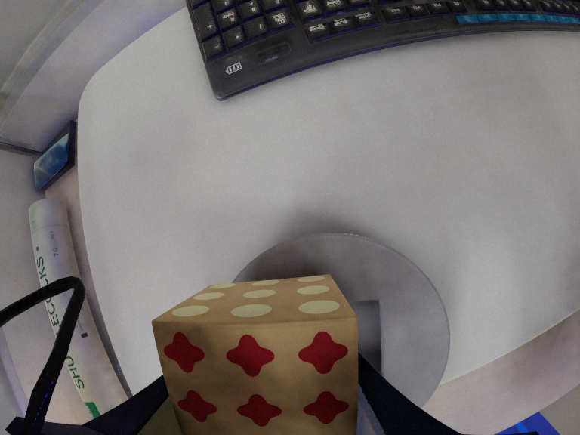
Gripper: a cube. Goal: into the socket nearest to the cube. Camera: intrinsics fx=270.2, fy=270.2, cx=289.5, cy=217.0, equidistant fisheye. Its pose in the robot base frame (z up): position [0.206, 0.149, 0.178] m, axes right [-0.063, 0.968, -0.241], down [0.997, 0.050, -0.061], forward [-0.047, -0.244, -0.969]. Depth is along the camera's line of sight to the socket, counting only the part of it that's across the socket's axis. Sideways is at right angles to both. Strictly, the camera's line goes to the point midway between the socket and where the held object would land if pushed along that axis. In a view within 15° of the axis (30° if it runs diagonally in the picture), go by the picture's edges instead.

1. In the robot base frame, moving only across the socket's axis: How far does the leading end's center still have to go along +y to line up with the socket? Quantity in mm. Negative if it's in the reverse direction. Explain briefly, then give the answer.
Move right ≈ 28.3 mm, along [0.34, 0.94, 0.00]
Move farther from the camera ≈ 5.3 mm, along [0.94, -0.34, 0.00]
y: 28.3 × 0.94 + 5.3 × -0.34 = 24.8 mm
=> 24.8
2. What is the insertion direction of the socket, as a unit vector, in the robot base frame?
[0.00, 0.00, -1.00]
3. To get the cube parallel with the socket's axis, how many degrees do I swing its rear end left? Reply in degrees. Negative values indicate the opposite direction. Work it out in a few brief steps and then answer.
Leading end at x=275, y=336
50 mm back along its center line: x=262, y=397
If it were straight, that would be at x=228, y=388
The difference has a component of 33.5 px right
At about 3.21 px/mm, that's 33.5 / 3.21 = 10.4 mm
Its rear end leans asin(10.4 / 50) = 12° that way, so its leading end points left
=> 12
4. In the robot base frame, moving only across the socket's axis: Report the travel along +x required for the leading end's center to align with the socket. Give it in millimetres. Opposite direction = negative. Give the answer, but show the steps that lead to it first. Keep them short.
Move right ≈ 28.3 mm, along [0.34, 0.94, 0.00]
Move farther from the camera ≈ 5.3 mm, along [0.94, -0.34, 0.00]
x: 28.3 × 0.34 + 5.3 × 0.94 = 14.6 mm
=> 14.6
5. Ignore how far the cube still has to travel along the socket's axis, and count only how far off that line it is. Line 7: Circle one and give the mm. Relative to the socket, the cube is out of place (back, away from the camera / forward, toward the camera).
Forward, toward the camera, 5.3 mm
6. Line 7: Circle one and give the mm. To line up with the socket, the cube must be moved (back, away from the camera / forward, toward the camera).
Back, away from the camera, 5.3 mm
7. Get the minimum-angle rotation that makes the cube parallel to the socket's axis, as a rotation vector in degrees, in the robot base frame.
[12, -1, 0]
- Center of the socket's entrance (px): x=327, y=357
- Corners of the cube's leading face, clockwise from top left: x=209, y=283, x=329, y=273, x=337, y=378, x=228, y=384
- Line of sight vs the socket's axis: 27 deg
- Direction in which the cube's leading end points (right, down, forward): [0.03, 0.03, 1.00]
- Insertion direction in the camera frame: [0.24, 0.06, 0.97]
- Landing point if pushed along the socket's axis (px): x=283, y=326
